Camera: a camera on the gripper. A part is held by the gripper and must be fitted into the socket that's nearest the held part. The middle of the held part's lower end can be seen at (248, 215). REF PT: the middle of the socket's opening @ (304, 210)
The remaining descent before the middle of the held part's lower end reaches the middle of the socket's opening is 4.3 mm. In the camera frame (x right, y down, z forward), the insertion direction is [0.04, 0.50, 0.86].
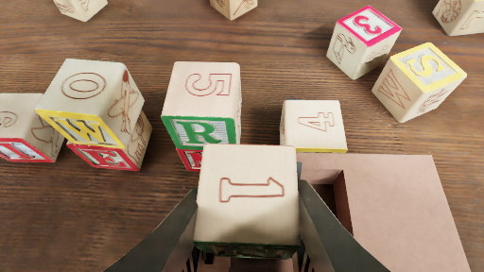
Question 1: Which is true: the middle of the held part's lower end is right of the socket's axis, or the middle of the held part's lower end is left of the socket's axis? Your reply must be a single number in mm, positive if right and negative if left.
-20
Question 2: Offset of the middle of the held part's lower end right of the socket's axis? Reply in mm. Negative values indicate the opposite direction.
-20
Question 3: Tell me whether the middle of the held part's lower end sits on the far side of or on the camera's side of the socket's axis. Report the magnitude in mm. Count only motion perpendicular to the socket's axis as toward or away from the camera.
camera's side, 10 mm
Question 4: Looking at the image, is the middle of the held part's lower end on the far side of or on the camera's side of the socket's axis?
camera's side
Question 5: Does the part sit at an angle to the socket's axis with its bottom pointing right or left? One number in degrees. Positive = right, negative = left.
-0.4
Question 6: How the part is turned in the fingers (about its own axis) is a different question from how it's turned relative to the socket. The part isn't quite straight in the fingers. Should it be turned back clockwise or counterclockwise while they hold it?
It should be turned back counterclockwise, 3.4 degrees.
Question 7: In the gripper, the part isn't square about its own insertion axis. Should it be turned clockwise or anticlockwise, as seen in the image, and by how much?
anticlockwise, 3.4°
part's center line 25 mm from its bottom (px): (247, 194)
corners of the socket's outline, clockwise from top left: (260, 167), (343, 169), (357, 260), (260, 257)
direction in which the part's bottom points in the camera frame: [0.03, 0.50, 0.87]
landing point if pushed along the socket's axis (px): (248, 218)
